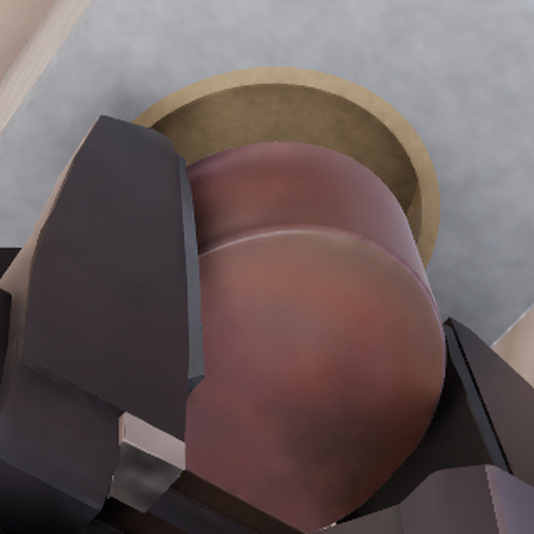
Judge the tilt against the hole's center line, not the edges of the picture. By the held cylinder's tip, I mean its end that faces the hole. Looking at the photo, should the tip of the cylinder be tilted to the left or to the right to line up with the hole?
To the right.
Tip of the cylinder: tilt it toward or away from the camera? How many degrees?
Toward, 6°
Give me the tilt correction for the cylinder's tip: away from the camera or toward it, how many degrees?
Toward the camera, 6°
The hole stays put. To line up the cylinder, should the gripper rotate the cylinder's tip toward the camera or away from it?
Rotate the tip 6° toward the camera.
